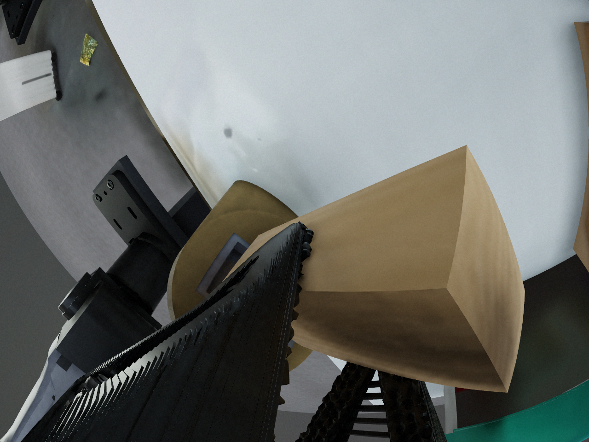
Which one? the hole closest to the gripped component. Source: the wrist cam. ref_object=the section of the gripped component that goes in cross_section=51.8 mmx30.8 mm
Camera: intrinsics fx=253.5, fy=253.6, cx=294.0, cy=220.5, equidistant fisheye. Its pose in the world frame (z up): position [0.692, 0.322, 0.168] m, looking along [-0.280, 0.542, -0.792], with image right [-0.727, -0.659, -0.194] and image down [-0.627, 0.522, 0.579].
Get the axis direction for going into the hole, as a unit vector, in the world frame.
[0.00, 0.94, -0.34]
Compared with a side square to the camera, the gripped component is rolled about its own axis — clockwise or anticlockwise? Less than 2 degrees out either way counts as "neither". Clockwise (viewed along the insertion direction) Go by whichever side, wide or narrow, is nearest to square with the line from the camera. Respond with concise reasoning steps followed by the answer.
Across its leading end, its midline runs from [262, 318] to [295, 268]
Square to the camera, that would run from [277, 324] to [281, 262]
So it's rolled about 32° clockwise
Final answer: Clockwise
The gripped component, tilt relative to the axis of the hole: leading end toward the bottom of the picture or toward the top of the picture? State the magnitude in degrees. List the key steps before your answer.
Leading end at [279, 293]
50 mm back along its center line: [350, 296]
If it were straight, that would be at [357, 281]
The difference has a component of 13.4 px toward the bottom of the picture
At about 3.07 px/mm, that's 13.4 / 3.07 = 4.4 mm
Its back end leans asin(4.4 / 50) = 5° that way, so its leading end points toward the top of the picture
Final answer: 5 degrees up
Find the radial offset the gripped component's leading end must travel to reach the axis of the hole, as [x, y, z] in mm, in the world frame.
[1.7, 0.2, 0.6]
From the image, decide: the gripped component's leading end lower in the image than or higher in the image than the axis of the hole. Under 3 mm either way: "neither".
neither
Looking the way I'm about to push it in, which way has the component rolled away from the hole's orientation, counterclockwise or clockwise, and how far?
Clockwise, 4°.
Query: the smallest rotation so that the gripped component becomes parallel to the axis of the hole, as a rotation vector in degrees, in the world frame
[7, 0, 0]
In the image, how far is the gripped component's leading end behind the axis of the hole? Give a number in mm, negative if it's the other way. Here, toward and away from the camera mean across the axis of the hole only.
1.7
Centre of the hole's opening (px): [262, 294]
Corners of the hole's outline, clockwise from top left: [237, 240], [309, 294], [287, 343], [204, 291]
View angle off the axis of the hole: 27 degrees
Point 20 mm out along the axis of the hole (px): [281, 291]
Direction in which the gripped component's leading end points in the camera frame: [-0.50, 0.21, 0.84]
